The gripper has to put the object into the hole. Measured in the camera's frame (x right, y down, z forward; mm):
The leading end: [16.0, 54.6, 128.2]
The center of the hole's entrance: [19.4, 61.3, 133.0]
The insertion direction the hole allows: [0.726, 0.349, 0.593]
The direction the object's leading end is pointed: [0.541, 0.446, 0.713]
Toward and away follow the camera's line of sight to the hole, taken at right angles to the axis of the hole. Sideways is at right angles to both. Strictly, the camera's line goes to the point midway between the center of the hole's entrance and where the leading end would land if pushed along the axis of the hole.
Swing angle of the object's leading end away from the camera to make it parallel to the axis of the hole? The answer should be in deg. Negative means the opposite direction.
-13
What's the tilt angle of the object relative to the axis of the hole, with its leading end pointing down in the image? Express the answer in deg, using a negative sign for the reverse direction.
4
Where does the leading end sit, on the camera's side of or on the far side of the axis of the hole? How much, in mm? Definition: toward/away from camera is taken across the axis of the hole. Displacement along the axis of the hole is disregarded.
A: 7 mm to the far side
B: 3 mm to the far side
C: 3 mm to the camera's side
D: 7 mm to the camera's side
C
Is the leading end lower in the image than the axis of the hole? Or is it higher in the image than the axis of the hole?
Higher
